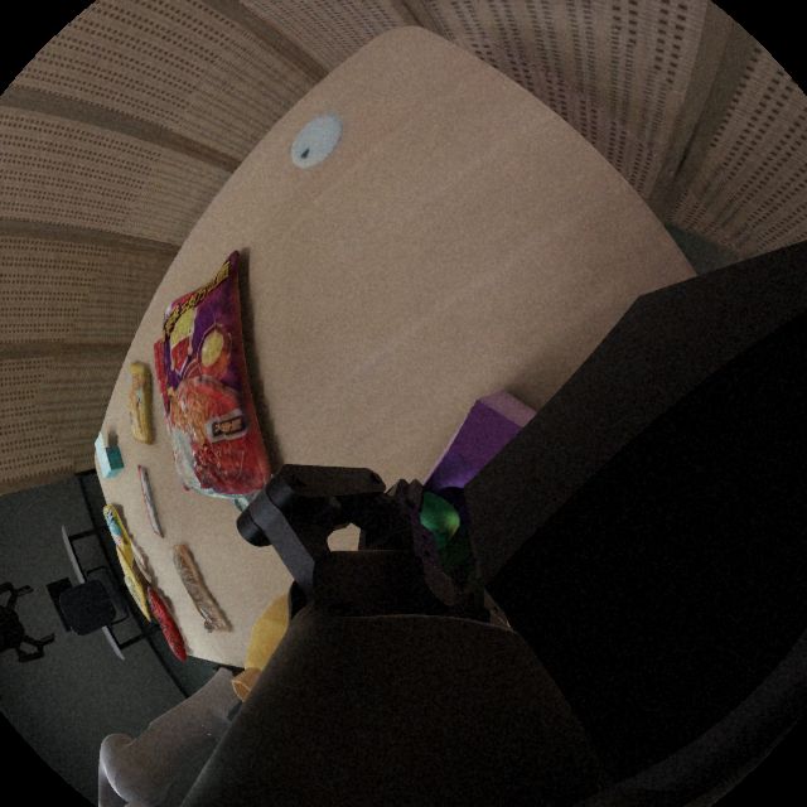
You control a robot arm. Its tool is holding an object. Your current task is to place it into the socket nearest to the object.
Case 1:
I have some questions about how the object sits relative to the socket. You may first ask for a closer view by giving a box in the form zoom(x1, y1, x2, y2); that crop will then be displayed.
zoom(330, 440, 520, 630)
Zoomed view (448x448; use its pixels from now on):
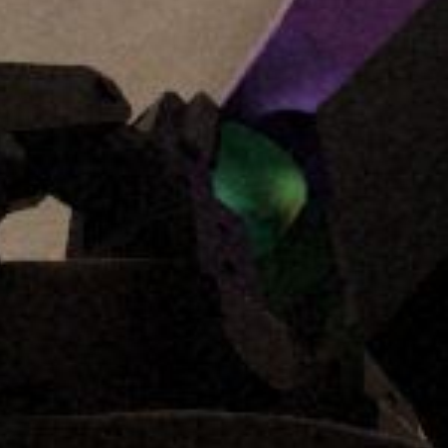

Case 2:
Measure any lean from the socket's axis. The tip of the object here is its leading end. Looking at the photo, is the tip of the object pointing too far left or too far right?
It's pointing too far right.

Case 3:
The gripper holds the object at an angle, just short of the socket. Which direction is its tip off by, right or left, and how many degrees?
Right, 3 degrees

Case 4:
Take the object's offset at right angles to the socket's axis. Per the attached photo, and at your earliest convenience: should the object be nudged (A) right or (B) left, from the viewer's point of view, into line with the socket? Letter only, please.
A

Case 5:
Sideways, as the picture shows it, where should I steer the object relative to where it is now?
Further right

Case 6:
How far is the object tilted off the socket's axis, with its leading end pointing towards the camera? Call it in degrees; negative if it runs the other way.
0

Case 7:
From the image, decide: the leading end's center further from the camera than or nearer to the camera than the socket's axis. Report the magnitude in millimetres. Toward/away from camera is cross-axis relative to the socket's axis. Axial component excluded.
Further, 9 mm

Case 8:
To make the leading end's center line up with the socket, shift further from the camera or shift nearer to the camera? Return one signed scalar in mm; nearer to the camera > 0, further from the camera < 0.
9

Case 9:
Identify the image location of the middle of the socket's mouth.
[317, 159]

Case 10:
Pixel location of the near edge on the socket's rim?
[339, 122]

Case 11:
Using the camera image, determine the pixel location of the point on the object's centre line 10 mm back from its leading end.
[227, 196]

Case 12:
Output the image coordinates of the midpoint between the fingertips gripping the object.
[237, 191]

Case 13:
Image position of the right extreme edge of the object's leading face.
[306, 198]

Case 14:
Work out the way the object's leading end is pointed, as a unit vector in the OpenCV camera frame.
[0.52, -0.55, 0.65]

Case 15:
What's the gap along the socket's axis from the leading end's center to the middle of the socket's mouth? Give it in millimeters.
5 mm

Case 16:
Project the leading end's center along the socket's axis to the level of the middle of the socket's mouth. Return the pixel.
[256, 150]
